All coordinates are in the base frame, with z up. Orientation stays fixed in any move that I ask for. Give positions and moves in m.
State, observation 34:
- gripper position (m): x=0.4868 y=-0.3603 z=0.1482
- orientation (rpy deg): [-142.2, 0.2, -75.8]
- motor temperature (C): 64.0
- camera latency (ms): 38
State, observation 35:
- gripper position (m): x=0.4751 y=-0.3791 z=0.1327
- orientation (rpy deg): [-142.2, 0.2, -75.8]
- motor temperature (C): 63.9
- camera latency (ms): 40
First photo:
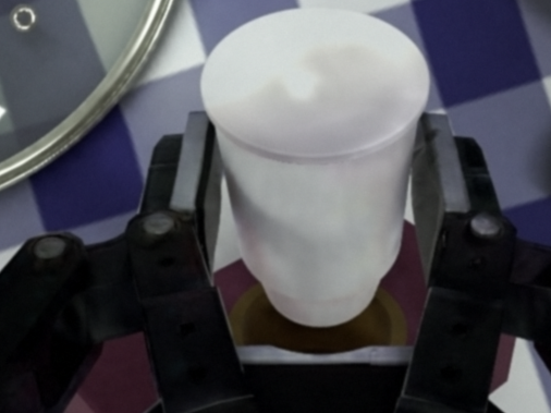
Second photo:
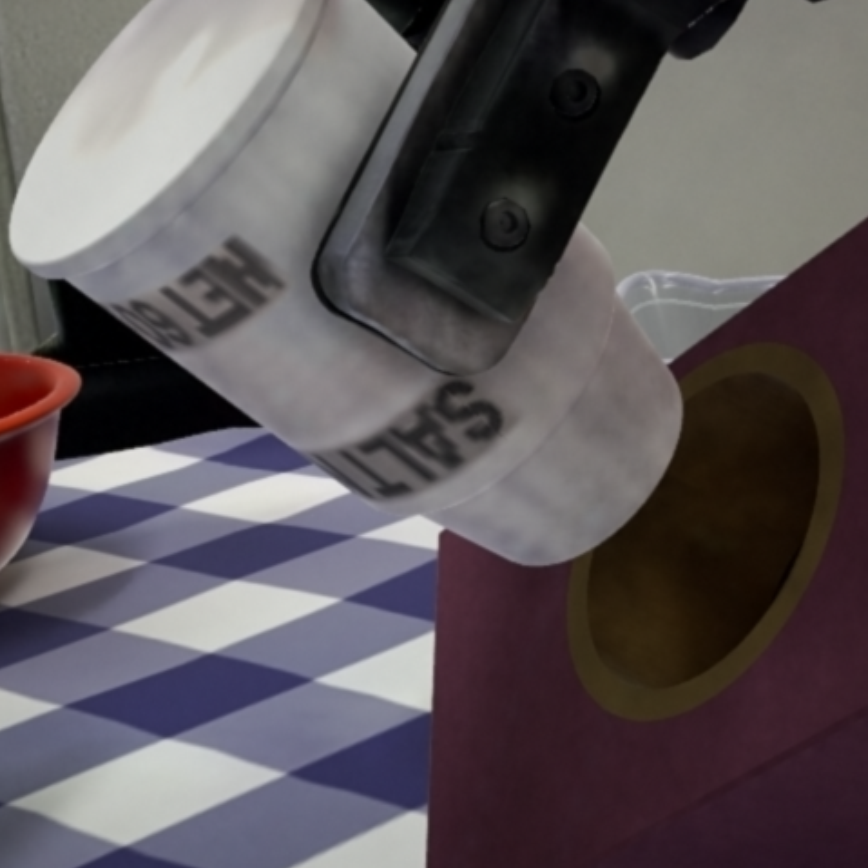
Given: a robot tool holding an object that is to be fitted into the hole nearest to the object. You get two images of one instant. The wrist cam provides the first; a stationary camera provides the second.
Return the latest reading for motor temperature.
63.9 C

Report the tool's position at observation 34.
x=0.4868 y=-0.3603 z=0.1482
